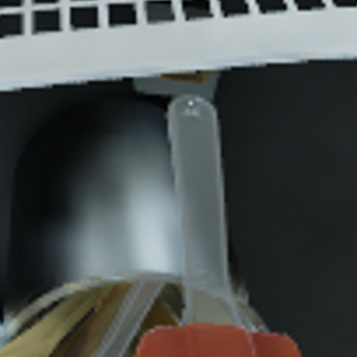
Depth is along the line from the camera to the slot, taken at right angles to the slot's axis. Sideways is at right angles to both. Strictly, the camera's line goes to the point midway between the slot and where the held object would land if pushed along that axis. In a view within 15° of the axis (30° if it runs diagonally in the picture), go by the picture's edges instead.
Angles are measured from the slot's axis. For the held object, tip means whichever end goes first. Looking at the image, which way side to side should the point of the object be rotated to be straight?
Left

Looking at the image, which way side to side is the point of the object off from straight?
Right

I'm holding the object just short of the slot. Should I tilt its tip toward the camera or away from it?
Toward the camera.
